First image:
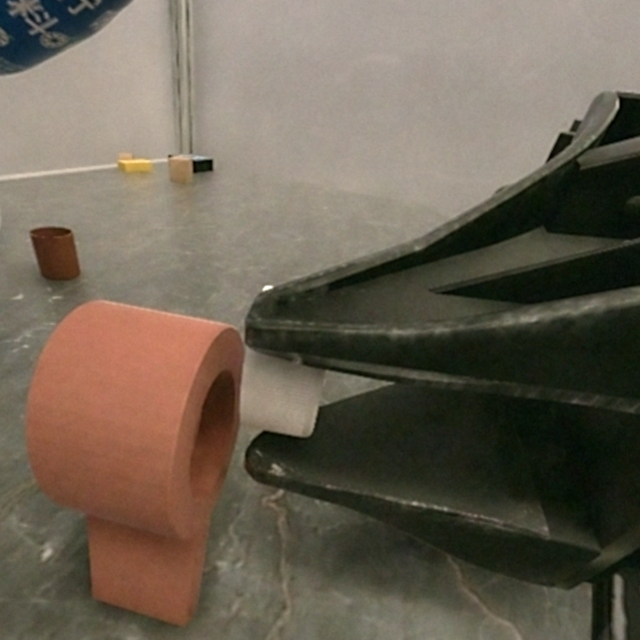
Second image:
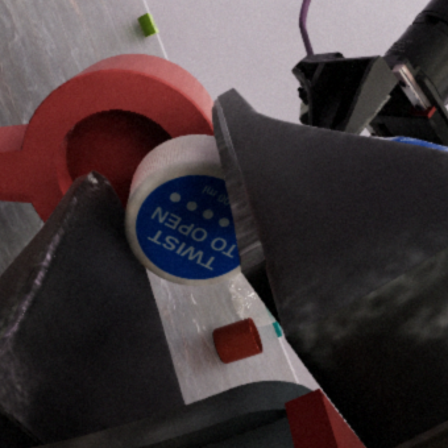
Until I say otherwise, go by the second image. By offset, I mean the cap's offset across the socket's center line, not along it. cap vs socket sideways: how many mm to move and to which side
19.1 mm, left
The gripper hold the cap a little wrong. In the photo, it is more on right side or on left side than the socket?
Right side
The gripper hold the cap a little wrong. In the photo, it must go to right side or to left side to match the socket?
Left side
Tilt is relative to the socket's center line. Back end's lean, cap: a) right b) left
a
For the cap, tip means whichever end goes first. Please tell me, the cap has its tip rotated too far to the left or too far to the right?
Too far to the left.
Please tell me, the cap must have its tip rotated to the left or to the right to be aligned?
To the right.
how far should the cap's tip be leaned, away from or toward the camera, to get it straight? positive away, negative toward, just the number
+3°
